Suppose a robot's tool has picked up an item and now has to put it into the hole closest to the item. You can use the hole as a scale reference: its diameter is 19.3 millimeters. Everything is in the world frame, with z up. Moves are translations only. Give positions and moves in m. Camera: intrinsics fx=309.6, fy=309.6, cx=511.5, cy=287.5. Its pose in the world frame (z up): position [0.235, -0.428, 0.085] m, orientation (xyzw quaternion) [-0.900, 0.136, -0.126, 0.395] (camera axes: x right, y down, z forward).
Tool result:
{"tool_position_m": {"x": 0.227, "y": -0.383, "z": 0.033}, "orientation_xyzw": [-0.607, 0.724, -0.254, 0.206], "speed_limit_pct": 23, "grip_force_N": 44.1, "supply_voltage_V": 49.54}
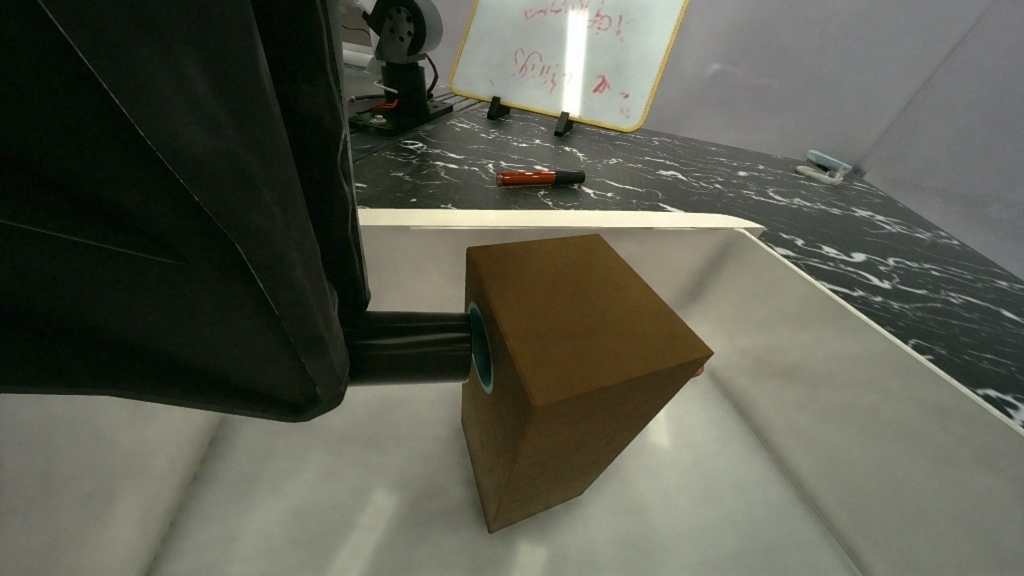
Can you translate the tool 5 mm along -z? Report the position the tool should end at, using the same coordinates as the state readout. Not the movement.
{"x": 0.227, "y": -0.383, "z": 0.028}
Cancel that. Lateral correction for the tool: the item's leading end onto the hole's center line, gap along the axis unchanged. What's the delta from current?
{"x": 0.000, "y": 0.002, "z": -0.003}
